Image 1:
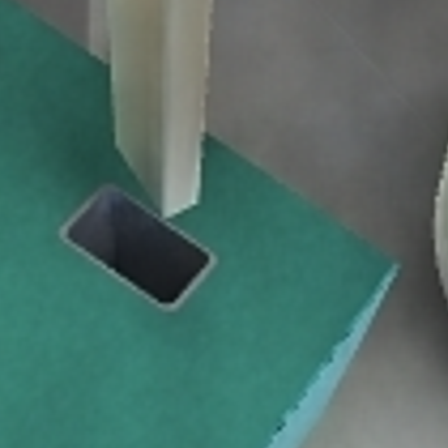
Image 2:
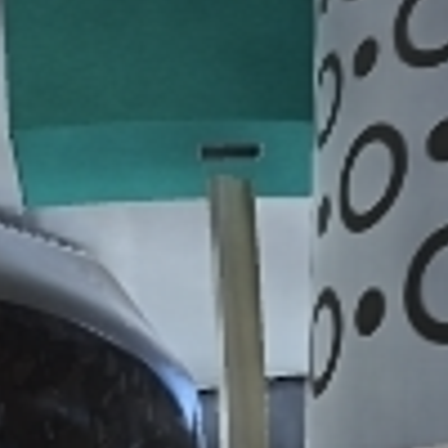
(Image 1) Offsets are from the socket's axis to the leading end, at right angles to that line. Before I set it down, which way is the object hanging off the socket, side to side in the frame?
Right
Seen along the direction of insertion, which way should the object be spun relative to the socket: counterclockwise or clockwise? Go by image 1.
It should be spun counterclockwise.
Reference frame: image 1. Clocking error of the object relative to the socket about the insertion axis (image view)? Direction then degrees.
CW 22.4 deg
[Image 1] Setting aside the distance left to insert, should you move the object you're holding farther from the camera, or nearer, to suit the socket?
Nearer
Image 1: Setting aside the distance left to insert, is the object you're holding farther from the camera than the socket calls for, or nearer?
Farther
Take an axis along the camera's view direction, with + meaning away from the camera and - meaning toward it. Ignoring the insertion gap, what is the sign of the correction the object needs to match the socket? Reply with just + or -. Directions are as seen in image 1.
-
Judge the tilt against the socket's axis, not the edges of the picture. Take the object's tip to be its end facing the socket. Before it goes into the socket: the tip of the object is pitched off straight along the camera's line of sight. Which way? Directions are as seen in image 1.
Toward the lens
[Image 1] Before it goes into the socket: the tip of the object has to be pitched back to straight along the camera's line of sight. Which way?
Away from the lens
